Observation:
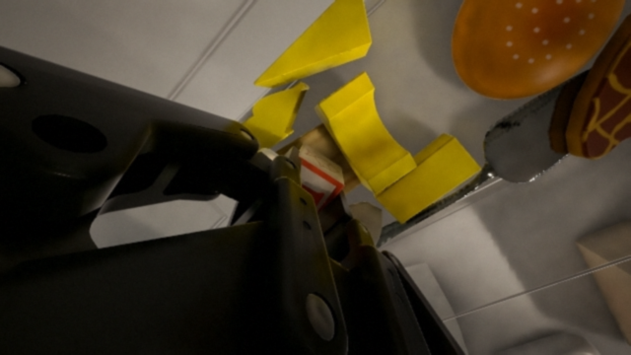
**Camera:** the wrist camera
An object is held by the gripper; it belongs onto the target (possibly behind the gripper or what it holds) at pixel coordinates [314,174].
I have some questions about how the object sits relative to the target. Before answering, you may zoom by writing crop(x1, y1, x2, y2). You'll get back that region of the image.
crop(180, 60, 390, 270)
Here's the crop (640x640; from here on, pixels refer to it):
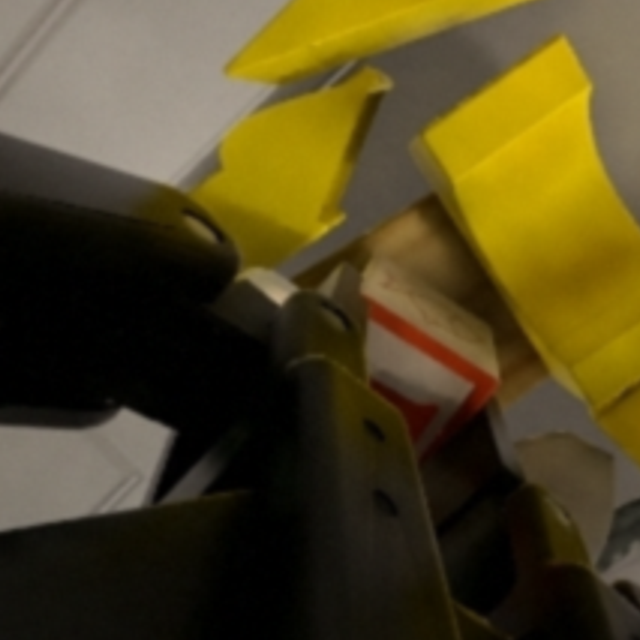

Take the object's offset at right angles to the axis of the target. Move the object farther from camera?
Yes

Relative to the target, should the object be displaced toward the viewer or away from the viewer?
Away from the viewer

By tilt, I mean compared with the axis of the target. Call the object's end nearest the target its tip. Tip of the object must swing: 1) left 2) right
2

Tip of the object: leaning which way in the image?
Left

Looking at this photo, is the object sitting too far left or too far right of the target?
It's sitting too far left.

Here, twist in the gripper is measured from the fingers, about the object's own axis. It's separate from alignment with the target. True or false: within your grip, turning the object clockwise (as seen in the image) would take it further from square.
False
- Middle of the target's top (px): [408, 349]
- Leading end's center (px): [398, 342]
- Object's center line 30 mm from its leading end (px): [386, 398]
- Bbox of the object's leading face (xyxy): [307, 250, 492, 425]
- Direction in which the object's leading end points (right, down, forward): [0.05, -0.36, 0.93]
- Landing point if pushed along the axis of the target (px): [399, 337]
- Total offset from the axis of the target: 3.5 mm
